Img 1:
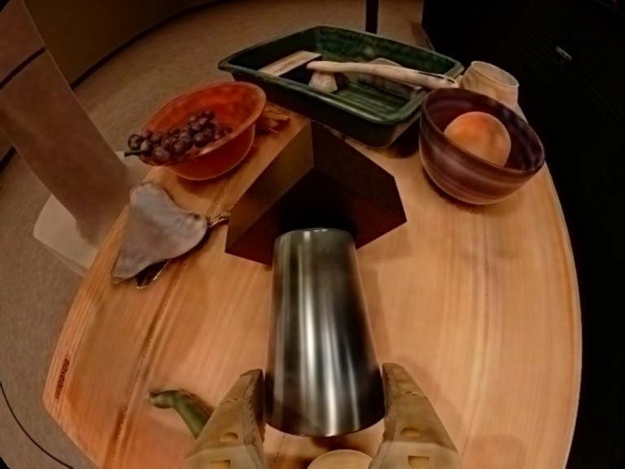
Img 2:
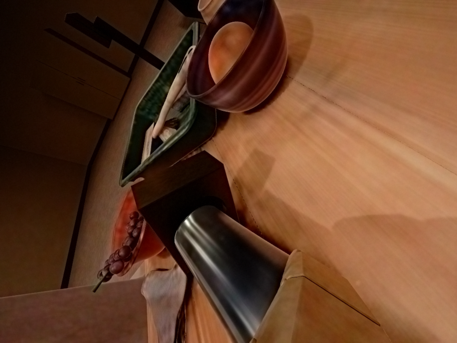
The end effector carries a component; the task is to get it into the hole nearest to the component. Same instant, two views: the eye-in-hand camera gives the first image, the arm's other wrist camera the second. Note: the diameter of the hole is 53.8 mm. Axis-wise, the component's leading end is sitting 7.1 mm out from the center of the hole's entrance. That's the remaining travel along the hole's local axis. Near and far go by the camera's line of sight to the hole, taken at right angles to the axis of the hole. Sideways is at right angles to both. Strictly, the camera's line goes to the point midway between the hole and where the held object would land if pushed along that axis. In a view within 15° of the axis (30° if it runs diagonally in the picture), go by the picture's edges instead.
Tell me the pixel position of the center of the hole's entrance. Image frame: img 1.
(318, 236)
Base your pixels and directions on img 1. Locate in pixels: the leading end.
(313, 237)
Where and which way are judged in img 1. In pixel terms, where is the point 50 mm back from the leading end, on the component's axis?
(318, 320)
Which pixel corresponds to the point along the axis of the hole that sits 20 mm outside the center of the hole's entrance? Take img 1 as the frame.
(319, 263)
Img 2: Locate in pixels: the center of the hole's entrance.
(203, 219)
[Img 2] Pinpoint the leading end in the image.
(196, 225)
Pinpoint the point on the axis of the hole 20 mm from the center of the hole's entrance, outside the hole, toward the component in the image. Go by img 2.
(212, 233)
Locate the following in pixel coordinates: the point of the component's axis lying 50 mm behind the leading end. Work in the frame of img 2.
(235, 266)
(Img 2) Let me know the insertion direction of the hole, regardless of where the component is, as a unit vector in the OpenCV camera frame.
[-0.53, -0.40, 0.75]
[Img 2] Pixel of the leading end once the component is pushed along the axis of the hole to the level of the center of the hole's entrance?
(193, 221)
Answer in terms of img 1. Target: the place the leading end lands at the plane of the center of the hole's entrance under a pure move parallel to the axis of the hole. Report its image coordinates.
(313, 228)
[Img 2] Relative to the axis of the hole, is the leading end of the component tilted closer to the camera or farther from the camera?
closer
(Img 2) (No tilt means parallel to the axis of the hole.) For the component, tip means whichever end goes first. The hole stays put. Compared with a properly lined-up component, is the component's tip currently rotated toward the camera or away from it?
The tip is rotated 13° toward the camera.
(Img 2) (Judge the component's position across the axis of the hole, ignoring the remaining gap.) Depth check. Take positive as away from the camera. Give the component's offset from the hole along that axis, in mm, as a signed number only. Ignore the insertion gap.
-6
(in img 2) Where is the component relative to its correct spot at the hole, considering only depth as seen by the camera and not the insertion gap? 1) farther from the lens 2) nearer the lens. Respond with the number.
2
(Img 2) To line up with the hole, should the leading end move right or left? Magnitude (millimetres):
right, 8 mm
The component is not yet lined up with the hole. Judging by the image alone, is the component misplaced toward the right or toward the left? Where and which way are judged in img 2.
Toward the left
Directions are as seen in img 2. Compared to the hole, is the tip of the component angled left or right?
Left.
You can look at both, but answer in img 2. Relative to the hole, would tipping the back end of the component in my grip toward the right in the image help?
No
